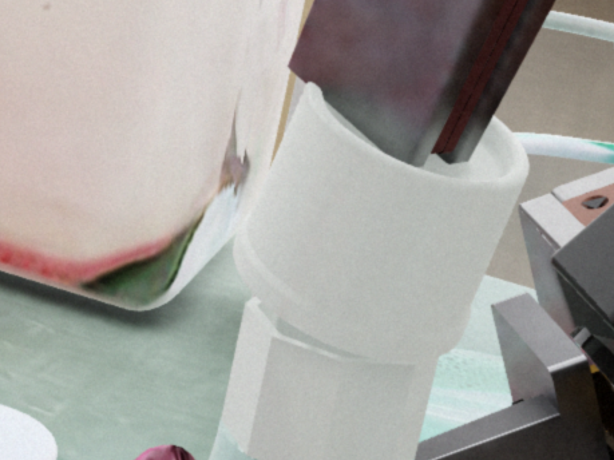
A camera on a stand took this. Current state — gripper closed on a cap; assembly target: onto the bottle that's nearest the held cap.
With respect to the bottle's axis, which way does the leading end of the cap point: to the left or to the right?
left
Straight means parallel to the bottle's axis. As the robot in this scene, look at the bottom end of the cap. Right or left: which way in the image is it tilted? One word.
left
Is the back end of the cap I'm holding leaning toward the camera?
Yes.
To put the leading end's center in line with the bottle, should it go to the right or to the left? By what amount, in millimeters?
right, 0.6 mm
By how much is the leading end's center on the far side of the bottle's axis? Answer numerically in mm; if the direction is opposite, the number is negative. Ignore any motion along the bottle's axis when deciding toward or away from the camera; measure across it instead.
-3.9
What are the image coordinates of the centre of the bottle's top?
(343, 322)
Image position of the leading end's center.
(345, 294)
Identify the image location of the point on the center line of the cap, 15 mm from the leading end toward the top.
(387, 196)
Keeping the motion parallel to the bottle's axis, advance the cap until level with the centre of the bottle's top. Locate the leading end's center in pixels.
(336, 332)
